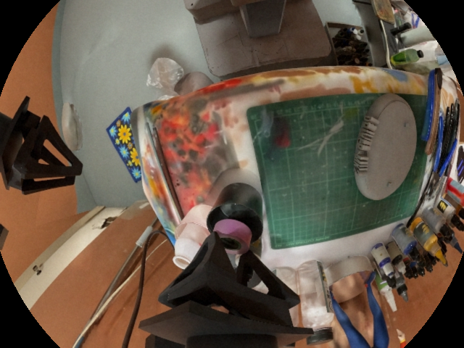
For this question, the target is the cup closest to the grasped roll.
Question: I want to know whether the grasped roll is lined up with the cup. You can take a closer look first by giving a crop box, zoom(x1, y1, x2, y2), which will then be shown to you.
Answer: zoom(180, 160, 300, 280)
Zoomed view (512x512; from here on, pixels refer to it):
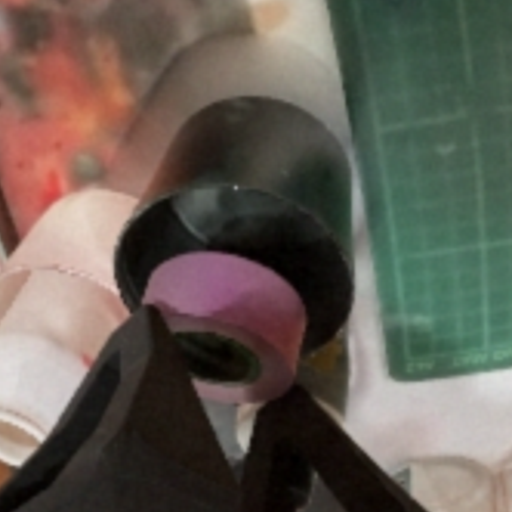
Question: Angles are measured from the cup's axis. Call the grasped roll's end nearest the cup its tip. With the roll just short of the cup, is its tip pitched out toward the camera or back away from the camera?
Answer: Out toward the camera
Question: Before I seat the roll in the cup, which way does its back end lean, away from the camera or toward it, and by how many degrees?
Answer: Away from the camera, by 13 degrees.
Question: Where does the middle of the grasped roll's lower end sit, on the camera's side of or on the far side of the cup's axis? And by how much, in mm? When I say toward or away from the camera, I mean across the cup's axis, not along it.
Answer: 0.3 mm to the far side
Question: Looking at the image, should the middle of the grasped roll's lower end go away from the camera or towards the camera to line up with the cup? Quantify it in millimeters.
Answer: 0.3 mm towards
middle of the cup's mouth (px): (231, 287)
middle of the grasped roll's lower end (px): (227, 303)
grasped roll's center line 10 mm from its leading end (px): (218, 335)
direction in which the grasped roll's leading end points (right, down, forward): [0.23, -0.58, 0.78]
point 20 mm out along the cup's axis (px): (218, 340)
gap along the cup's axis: 6.1 mm
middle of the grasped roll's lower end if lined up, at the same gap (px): (227, 302)
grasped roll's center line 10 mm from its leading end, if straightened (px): (220, 330)
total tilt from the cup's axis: 13°
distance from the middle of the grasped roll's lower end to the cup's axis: 0.3 mm
